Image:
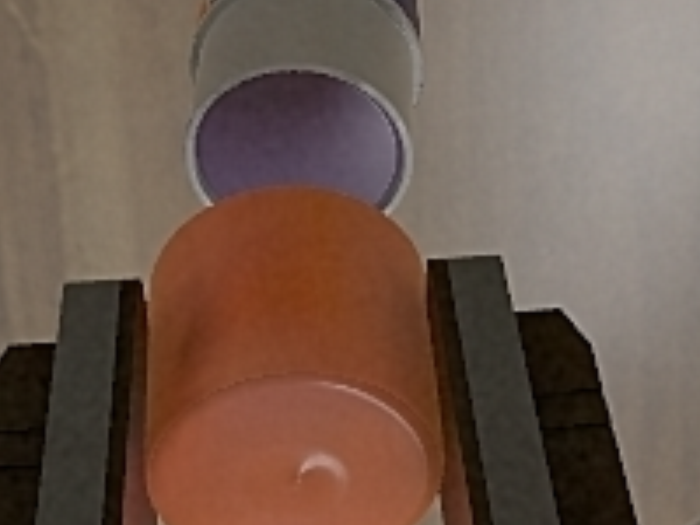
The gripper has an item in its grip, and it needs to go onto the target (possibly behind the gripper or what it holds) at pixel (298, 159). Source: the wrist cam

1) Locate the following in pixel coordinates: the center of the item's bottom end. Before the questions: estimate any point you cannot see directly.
x=288, y=294
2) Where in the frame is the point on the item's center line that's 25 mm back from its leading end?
x=296, y=482
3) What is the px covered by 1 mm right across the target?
9.3
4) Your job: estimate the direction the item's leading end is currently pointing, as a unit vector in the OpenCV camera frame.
[-0.09, -0.59, 0.80]
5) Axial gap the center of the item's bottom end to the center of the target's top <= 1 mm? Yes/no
No
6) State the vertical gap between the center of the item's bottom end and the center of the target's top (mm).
21.8 mm
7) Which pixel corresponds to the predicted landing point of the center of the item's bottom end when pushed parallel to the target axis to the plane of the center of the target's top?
x=301, y=162
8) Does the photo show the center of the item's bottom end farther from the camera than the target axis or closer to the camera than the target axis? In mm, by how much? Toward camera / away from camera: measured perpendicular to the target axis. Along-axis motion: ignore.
Farther, 0.4 mm
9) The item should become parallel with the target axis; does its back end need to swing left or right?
Left
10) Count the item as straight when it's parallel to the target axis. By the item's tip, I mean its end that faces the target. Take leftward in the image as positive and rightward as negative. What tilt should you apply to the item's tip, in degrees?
-5°
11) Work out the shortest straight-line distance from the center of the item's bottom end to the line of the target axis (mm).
0.5 mm
